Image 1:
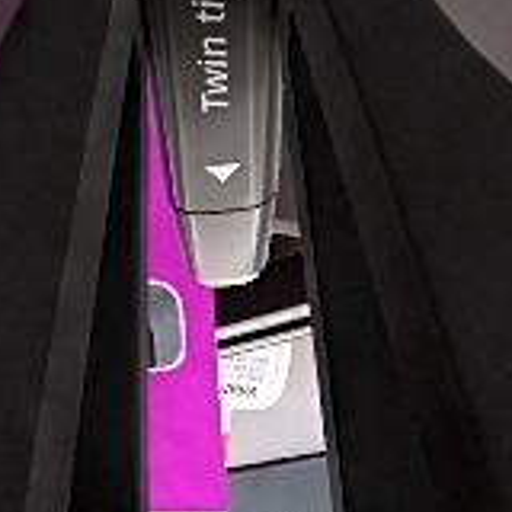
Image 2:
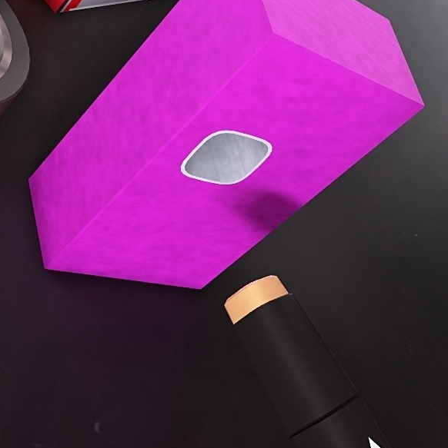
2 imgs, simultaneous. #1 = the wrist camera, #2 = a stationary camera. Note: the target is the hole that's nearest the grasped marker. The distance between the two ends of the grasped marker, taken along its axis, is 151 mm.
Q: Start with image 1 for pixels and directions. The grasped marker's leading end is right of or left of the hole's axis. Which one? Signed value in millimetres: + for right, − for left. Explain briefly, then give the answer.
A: Leading end at [225, 255], hole at [137, 324]
Gap along the axis ≈ 33.7 mm
Pushed straight in, it lands at [161, 326]
Its miss has a component of 23.9 px right
Scale that way ≈ 5.37 px/mm
Offset = 23.9 / 5.37 = 4.5 mm
=> 4.5

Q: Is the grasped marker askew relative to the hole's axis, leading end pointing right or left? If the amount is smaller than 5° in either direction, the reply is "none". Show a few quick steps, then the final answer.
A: Leading end at [225, 255]
50 mm back along its center line: [213, 72]
If it were straight, that would be at [376, 82]
The difference has a component of 154.1 px left
At about 8.45 px/mm, that's 154.1 / 8.45 = 18.2 mm
Its rear end leans asin(18.2 / 50) = 21° that way, so its leading end points right
=> right
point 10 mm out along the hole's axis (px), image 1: [153, 306]
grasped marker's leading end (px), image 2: [249, 288]
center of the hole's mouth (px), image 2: [226, 158]
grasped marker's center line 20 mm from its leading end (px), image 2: [298, 372]
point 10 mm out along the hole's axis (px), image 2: [237, 195]
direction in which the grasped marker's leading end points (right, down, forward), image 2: [-0.51, -0.86, 0.04]
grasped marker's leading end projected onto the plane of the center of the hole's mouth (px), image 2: [210, 154]

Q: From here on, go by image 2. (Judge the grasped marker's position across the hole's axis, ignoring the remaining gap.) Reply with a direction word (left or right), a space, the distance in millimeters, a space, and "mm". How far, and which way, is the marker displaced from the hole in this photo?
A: left 3.1 mm

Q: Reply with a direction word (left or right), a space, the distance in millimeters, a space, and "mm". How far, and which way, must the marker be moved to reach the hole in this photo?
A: right 3.1 mm
